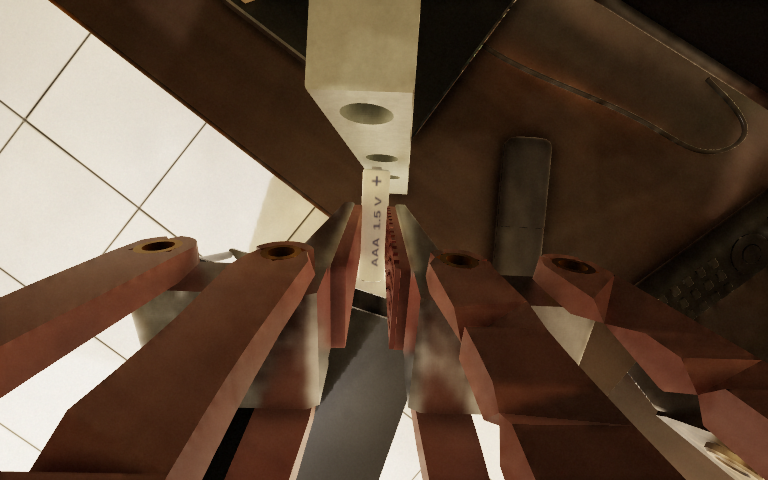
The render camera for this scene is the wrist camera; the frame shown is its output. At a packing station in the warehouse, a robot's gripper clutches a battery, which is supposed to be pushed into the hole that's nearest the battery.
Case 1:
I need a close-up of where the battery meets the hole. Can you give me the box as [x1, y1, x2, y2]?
[270, 100, 430, 260]
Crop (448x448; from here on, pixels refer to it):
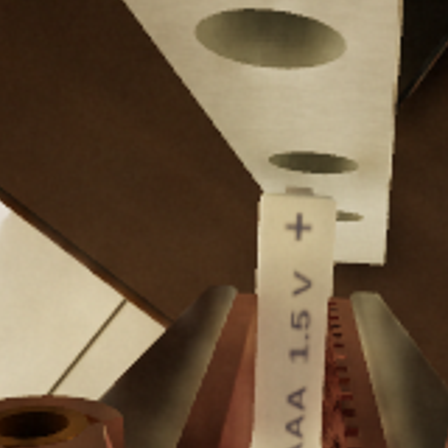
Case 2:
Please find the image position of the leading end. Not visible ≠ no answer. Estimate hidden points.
[299, 187]
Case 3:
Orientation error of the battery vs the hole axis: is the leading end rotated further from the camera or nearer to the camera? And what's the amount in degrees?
8.0° nearer
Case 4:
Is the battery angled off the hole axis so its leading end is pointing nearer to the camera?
yes
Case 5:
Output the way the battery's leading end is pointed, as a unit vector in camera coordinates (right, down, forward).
[0.06, -0.98, -0.20]
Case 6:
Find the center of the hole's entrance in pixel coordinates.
[313, 163]
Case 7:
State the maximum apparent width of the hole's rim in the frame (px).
92
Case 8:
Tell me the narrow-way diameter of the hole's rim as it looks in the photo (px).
21
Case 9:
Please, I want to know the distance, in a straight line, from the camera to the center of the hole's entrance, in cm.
10.7 cm
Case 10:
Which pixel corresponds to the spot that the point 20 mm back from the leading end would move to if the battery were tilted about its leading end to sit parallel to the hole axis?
[289, 336]
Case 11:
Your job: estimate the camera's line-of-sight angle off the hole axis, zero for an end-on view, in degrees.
77.2
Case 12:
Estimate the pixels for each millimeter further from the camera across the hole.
1.7
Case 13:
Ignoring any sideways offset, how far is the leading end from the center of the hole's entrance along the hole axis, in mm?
3 mm
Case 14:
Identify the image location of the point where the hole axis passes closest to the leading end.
[312, 186]
